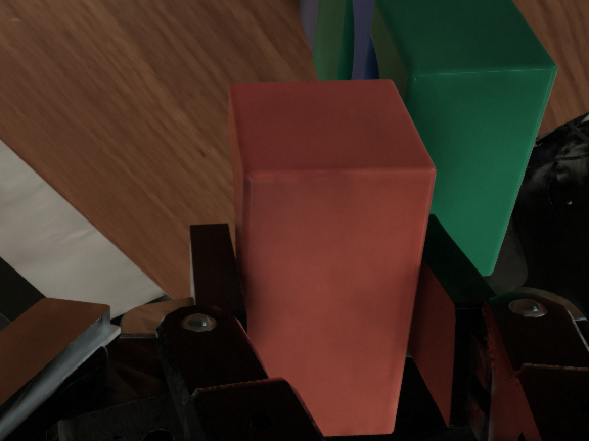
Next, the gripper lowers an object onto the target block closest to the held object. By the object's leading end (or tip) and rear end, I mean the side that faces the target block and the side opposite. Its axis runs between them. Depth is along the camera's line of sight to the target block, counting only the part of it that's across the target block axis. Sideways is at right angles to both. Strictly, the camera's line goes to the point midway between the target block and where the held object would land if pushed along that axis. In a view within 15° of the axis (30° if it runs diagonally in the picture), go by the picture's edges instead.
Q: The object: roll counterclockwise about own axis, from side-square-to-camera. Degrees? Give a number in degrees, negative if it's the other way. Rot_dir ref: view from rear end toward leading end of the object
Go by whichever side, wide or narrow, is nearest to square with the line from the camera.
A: -13.7
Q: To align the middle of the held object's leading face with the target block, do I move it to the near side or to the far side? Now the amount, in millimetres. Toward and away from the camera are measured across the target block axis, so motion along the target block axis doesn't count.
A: 16.6 mm to the far side
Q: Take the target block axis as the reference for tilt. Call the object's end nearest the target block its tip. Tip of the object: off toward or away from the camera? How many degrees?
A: Away, 8.4°
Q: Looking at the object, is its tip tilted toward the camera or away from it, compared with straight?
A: away
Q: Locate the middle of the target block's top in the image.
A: (456, 187)
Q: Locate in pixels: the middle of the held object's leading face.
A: (301, 213)
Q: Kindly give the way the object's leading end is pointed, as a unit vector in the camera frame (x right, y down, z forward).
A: [-0.04, -0.52, 0.85]
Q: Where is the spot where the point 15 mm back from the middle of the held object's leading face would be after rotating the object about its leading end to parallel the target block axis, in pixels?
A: (316, 271)
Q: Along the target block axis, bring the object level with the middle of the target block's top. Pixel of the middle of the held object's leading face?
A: (293, 182)
